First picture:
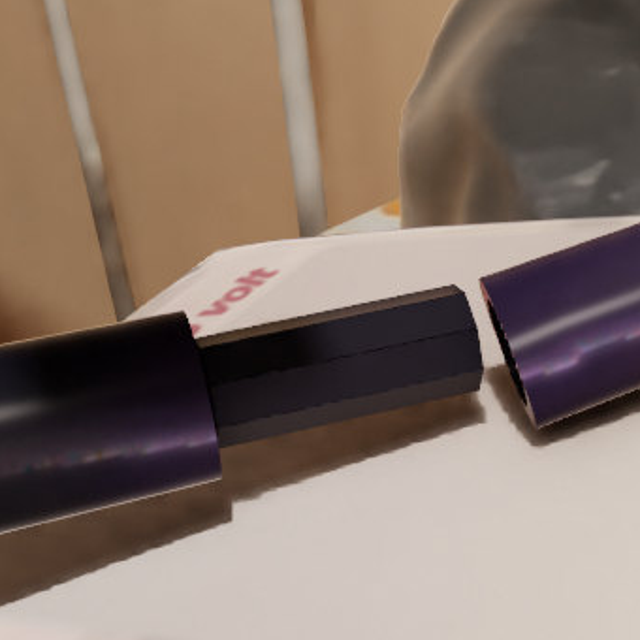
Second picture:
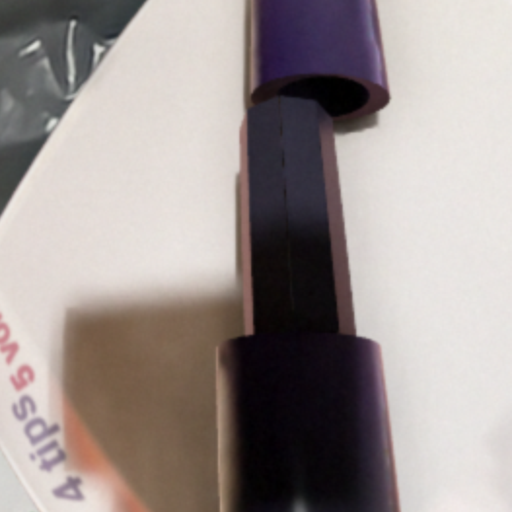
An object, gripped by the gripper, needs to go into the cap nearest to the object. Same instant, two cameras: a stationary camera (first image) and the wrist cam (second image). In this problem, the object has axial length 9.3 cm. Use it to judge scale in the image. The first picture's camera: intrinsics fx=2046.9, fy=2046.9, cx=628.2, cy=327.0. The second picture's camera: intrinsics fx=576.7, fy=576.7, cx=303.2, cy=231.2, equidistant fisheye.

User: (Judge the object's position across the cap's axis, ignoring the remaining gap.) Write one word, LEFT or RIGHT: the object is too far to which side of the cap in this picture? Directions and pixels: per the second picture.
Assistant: LEFT

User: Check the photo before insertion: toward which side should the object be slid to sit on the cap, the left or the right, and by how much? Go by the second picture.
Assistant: The right, 5.5 mm

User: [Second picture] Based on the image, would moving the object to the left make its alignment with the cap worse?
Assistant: Yes

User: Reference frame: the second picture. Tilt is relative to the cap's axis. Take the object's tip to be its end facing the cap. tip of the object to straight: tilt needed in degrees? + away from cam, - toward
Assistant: -12°

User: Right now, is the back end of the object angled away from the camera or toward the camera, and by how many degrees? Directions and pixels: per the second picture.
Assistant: Toward the camera, 12 degrees

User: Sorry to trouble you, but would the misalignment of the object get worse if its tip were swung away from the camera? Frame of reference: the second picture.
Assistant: Yes

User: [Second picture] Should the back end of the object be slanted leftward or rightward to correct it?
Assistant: It should be slanted leftward.

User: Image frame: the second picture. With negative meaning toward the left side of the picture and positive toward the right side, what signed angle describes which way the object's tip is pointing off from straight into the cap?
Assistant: -2°
